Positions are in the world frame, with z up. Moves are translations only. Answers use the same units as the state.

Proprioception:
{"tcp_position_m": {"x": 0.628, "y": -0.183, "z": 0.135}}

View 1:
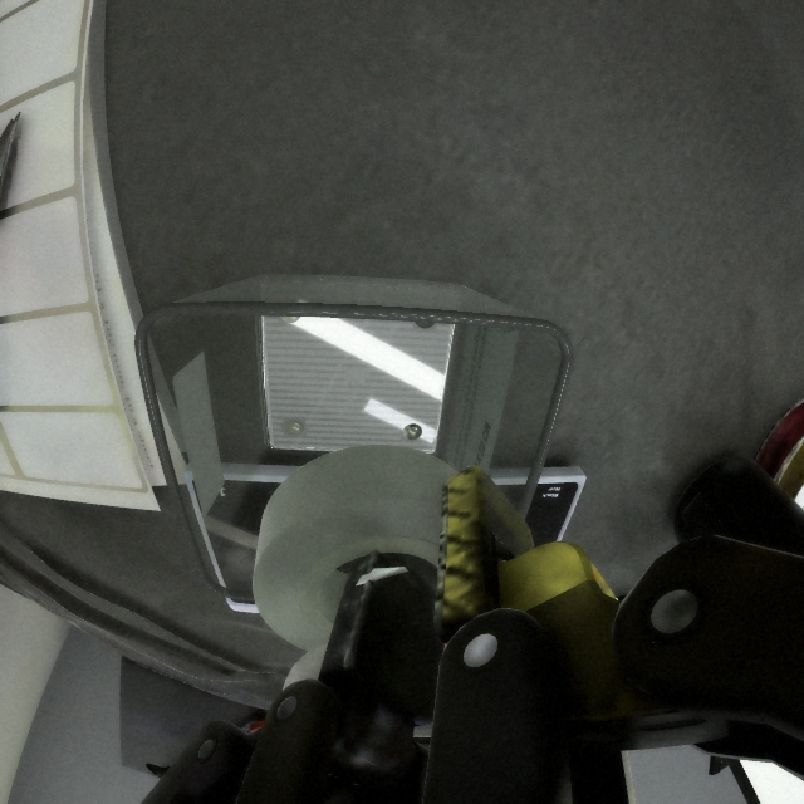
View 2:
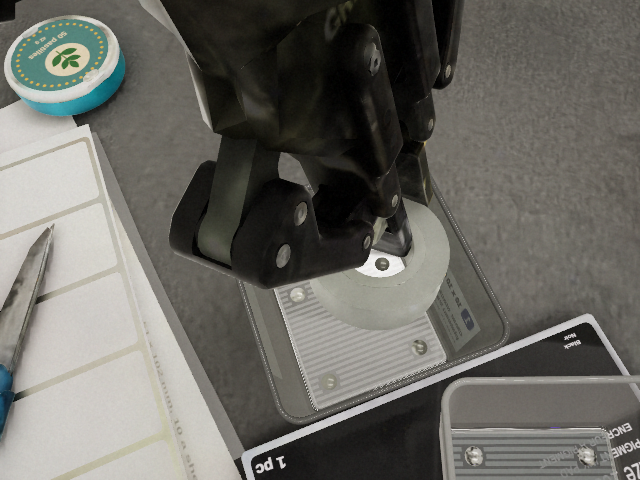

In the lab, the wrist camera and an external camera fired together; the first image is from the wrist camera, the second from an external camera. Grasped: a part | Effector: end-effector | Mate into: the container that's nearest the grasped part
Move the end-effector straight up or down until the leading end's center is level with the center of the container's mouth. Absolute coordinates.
{"x": 0.628, "y": -0.183, "z": 0.126}
